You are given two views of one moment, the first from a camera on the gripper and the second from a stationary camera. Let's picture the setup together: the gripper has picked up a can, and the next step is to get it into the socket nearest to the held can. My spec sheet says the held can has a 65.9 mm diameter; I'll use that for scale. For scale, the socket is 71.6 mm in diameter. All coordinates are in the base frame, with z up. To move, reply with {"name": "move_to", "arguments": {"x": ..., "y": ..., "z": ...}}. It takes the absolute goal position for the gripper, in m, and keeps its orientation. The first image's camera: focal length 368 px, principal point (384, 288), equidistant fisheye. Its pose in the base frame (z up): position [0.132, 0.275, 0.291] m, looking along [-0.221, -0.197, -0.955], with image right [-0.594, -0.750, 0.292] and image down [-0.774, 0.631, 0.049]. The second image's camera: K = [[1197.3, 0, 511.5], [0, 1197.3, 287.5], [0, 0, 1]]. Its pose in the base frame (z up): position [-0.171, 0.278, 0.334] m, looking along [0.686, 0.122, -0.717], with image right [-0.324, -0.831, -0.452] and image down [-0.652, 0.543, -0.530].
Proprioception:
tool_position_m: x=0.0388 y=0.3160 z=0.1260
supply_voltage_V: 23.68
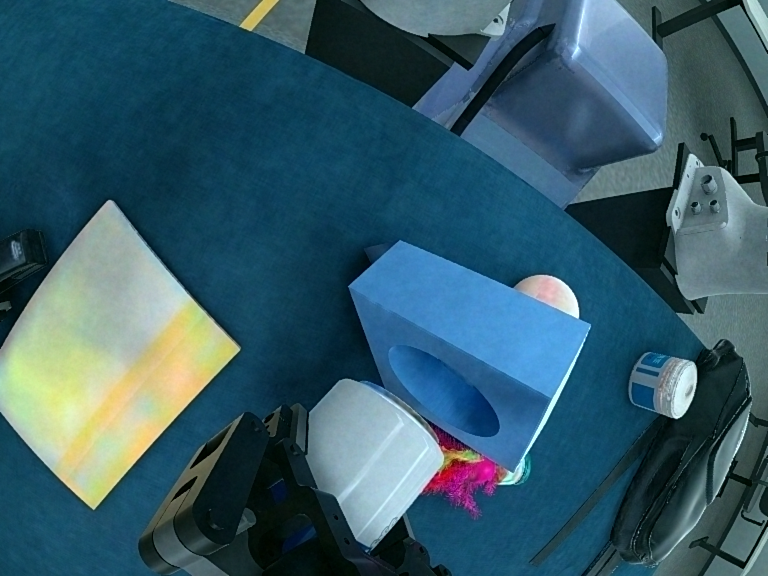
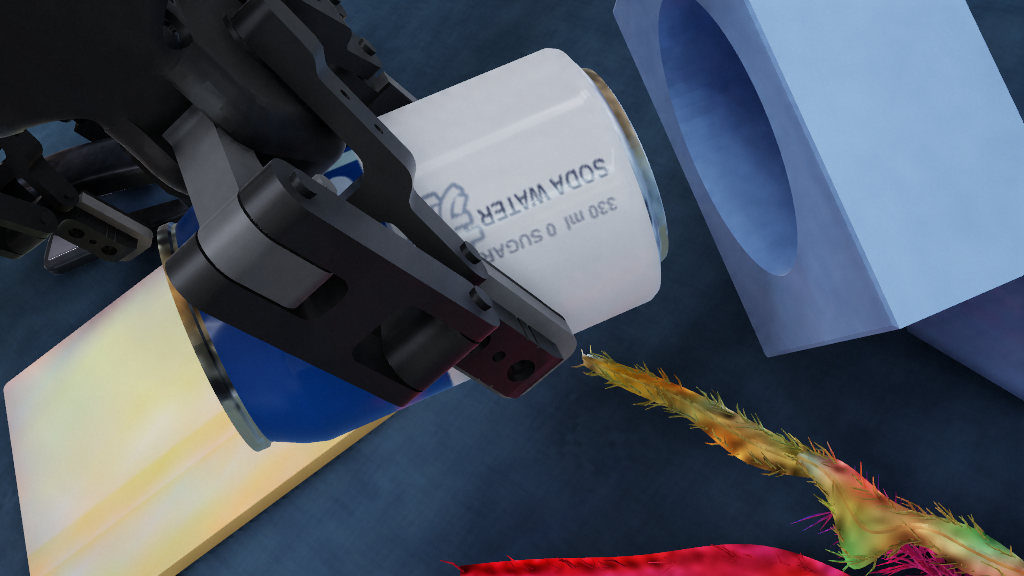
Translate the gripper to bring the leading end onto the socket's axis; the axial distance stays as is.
{"name": "move_to", "arguments": {"x": 0.0295, "y": 0.3148, "z": 0.1306}}

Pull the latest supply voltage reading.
23.68 V
